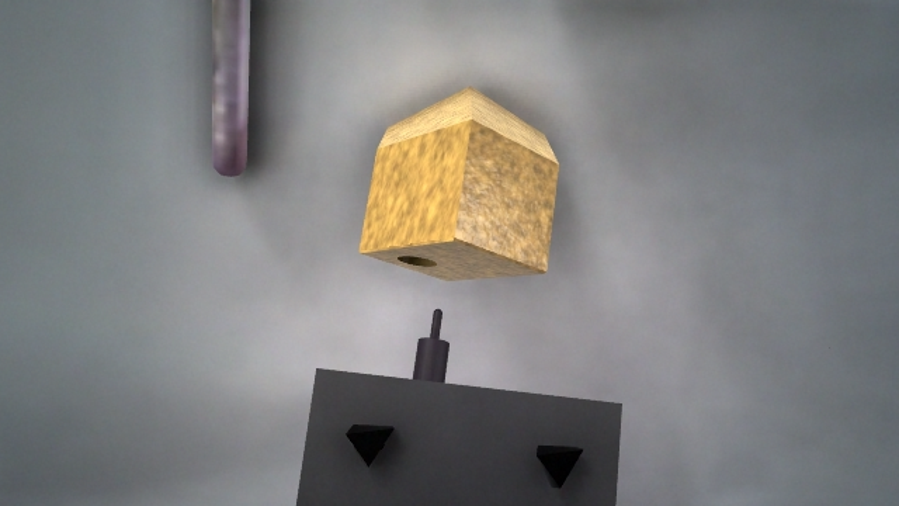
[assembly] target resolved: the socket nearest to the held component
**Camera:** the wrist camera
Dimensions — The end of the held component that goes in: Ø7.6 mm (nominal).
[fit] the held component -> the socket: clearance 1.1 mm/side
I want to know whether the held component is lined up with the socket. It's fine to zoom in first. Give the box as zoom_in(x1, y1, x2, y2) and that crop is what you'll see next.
zoom_in(380, 230, 530, 380)
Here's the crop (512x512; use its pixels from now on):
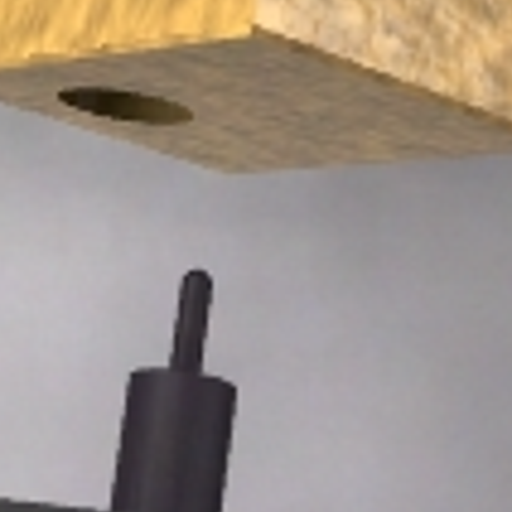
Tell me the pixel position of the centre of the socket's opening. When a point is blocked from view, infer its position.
(125, 106)
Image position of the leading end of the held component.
(199, 269)
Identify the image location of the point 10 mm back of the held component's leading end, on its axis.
(179, 407)
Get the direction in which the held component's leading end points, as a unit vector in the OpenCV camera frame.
[0.13, -0.93, 0.35]
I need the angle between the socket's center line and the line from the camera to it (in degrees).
78 degrees
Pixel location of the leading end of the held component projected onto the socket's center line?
(102, 253)
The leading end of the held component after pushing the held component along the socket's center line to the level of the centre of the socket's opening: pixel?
(221, 122)
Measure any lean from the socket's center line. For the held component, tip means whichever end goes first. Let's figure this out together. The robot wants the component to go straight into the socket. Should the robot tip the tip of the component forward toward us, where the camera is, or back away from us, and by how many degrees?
Forward toward us, 7 degrees.
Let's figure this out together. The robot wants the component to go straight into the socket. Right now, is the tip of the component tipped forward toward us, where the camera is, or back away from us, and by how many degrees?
Back away from us, 7 degrees.
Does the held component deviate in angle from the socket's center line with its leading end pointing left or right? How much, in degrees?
0 degrees
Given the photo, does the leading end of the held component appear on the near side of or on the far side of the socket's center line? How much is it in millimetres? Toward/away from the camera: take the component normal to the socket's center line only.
far side, 0.4 mm
